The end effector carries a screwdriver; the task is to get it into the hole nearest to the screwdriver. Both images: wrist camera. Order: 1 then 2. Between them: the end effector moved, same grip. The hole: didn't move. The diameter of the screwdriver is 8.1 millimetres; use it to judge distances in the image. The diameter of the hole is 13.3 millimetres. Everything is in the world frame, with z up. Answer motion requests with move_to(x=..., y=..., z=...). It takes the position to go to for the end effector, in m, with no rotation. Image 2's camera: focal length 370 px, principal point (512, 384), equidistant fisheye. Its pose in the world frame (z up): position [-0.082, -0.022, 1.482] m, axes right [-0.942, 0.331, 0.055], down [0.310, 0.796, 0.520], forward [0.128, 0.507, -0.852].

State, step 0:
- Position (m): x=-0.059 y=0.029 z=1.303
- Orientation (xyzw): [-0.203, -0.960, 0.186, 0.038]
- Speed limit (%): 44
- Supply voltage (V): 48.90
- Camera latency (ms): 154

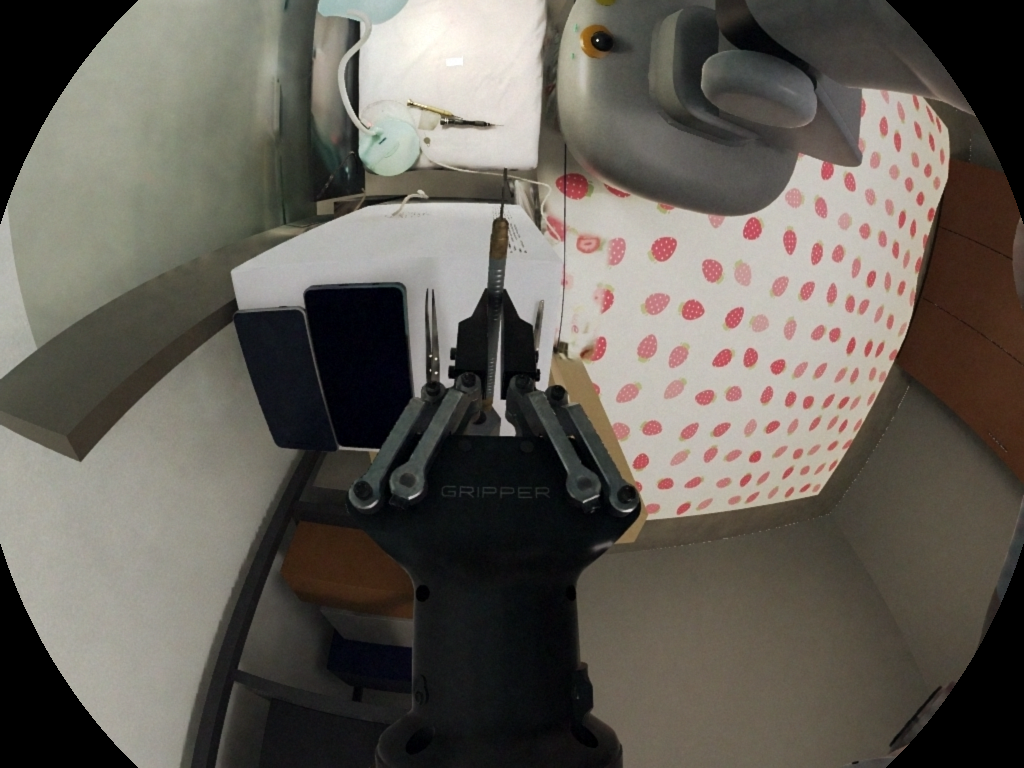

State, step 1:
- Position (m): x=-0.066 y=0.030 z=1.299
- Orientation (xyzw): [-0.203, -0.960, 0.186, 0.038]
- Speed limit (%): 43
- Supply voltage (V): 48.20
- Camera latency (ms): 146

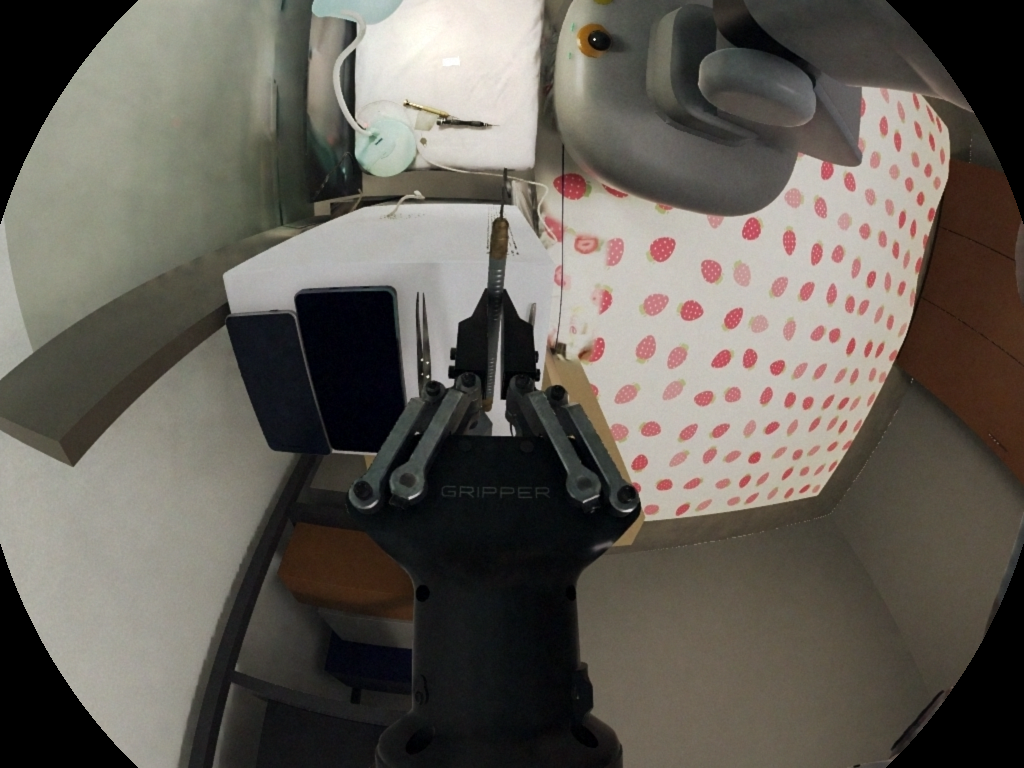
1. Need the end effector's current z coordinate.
1.299 m
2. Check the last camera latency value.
146 ms
